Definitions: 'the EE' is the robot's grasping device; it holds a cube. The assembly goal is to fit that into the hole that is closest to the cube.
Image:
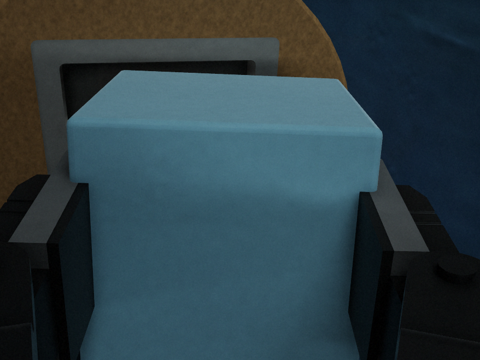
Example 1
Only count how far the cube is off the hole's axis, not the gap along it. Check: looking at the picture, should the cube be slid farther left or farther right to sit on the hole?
Farther left

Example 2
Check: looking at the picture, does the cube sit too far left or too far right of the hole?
Too far right

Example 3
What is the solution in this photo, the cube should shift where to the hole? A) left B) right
A

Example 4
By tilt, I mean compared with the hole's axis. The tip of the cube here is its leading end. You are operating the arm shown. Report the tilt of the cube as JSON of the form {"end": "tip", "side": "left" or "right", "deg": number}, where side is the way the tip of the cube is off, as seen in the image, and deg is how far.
{"end": "tip", "side": "right", "deg": 7.7}

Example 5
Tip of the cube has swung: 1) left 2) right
2

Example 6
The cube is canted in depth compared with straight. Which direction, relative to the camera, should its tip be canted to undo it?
Toward the camera

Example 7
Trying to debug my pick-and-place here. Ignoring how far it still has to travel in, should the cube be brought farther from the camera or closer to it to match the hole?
Farther

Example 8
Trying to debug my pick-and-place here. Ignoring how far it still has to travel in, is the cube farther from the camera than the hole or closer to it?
Closer
